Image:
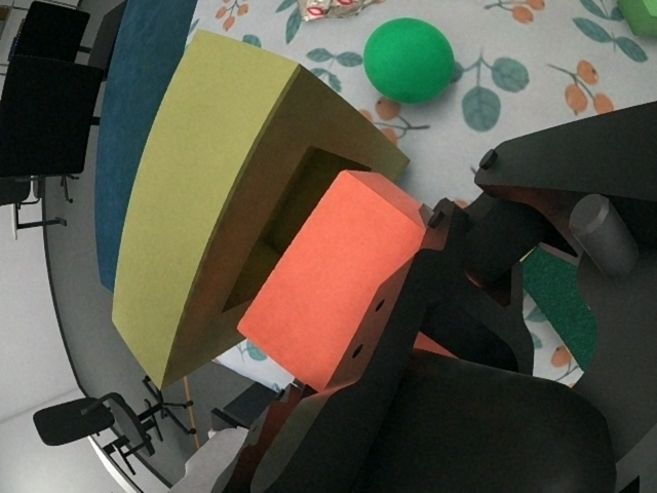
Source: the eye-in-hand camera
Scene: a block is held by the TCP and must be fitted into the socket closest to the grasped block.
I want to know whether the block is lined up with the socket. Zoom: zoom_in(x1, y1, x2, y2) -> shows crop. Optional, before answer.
zoom_in(150, 20, 480, 350)
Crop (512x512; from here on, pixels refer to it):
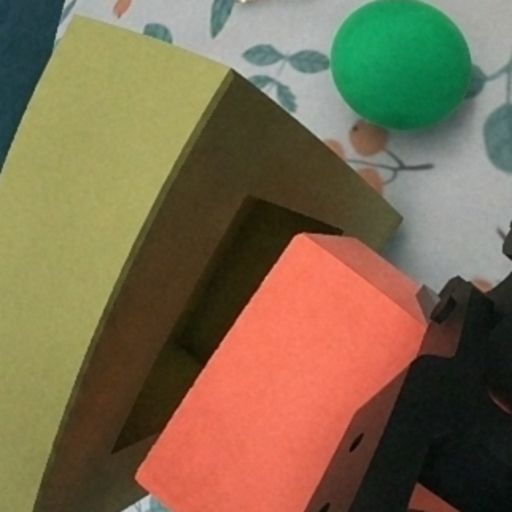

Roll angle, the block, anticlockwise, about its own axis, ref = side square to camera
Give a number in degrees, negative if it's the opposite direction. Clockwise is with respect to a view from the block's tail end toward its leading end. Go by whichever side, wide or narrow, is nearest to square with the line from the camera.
23

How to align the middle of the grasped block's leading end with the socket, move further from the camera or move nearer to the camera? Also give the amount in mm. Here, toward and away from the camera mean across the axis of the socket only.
2 mm further

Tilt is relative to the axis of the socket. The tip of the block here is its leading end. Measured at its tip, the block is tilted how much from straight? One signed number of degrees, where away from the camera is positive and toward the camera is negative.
-8°

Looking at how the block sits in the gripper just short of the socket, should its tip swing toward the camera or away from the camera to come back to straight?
Its tip should swing 8° away from the camera.
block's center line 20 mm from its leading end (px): [313, 387]
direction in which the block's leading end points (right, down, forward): [-0.77, -0.63, 0.10]
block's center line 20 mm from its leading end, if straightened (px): [313, 387]
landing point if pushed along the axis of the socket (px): [238, 326]
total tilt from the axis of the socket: 8°
